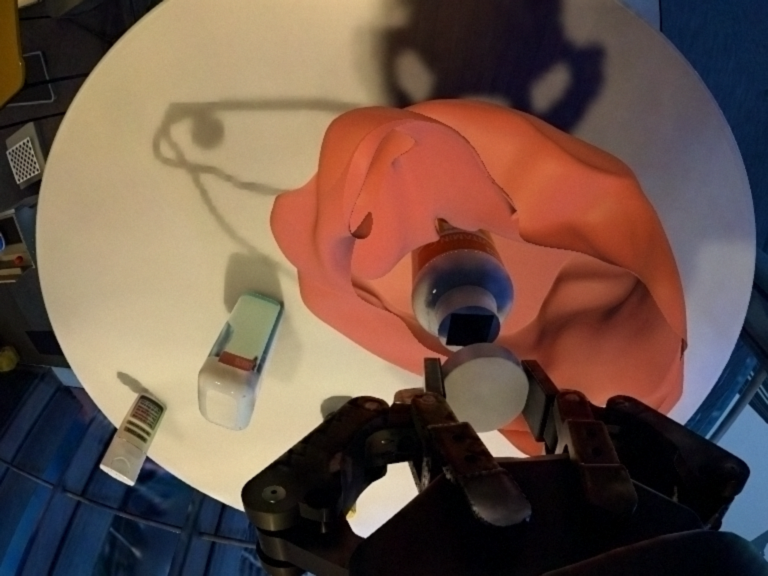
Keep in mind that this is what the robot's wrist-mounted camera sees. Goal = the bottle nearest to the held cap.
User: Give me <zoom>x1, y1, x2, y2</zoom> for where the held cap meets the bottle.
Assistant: <zoom>370, 230, 580, 440</zoom>
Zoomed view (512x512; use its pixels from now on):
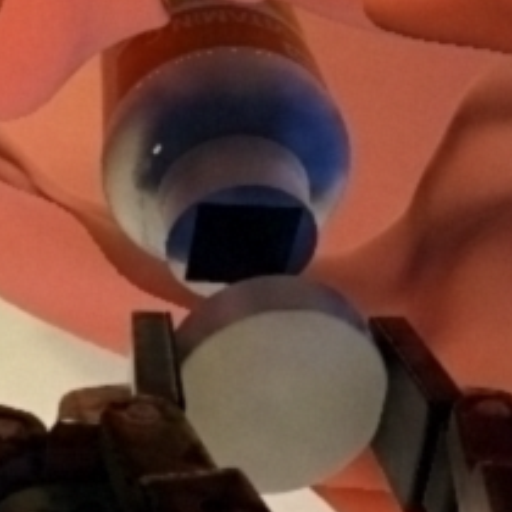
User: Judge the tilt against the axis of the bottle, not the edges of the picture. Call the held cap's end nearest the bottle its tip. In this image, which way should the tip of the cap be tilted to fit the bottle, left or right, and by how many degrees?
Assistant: Right, 3 degrees
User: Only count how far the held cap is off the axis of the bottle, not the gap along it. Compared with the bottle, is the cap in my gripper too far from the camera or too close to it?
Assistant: It's too far from the camera.
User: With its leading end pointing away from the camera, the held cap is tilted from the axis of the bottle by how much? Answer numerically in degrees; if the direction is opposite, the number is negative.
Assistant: 18
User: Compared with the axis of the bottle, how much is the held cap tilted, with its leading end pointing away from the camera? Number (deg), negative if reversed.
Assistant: 18
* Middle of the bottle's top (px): (242, 246)
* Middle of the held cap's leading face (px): (268, 371)
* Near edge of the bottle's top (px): (230, 186)
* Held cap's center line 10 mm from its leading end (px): (277, 401)
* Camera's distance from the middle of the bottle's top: 18.2 cm
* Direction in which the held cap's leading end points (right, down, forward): [0.08, -0.30, 0.95]
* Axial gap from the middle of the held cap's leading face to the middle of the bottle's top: 28 mm
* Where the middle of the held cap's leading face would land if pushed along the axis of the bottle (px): (248, 268)
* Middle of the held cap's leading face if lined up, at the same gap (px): (262, 349)
